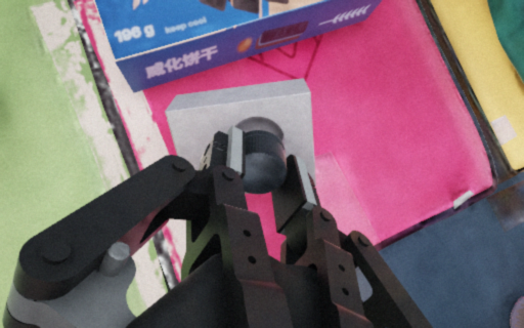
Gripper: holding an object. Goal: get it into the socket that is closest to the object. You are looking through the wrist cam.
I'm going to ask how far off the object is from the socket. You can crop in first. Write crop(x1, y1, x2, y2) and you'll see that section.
crop(190, 80, 310, 200)
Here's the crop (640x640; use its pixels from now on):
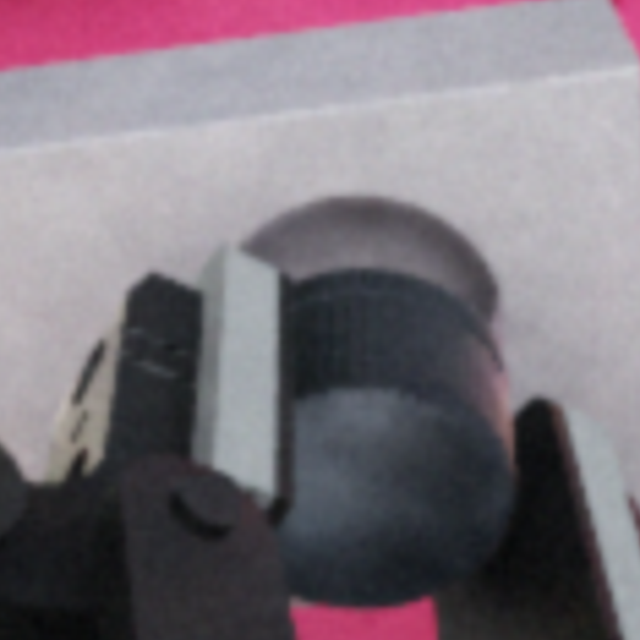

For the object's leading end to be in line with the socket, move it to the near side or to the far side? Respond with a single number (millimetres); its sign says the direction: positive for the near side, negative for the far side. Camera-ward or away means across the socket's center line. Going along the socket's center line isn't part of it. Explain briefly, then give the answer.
Leading end at (363, 386), socket at (356, 335)
Gap along the axis ≈ 20.2 mm
Pushed straight in, it lands at (361, 302)
Its miss has a component of 33.2 px to the near side
Scale that way ≈ 8.46 px/mm
Offset = 33.2 / 8.46 = 3.9 mm
Answer: -3.9

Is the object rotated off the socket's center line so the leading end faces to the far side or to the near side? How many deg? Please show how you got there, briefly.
If it were straight, the object would be seen about 27° from end-on
It's seen about 37° from end-on
Its rear end leans 37 - 27 = 10° to the far side, so its leading end points to the near side
Answer: 10° to the near side

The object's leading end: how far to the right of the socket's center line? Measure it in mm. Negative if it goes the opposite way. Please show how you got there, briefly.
Leading end at (363, 386), socket at (356, 335)
Gap along the axis ≈ 20.2 mm
Pushed straight in, it lands at (361, 302)
Its miss has a component of 5.6 px right
Scale that way ≈ 9.26 px/mm
Offset = 5.6 / 9.26 = 0.6 mm
Answer: 0.6

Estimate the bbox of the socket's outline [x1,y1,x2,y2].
[207, 195, 503, 464]

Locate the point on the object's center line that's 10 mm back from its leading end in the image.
(364, 451)

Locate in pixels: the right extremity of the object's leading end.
(508, 384)

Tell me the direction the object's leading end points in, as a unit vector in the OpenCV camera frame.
[-0.01, -0.63, 0.78]

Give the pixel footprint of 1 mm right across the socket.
9.2

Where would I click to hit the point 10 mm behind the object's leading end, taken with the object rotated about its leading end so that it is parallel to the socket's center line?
(364, 434)
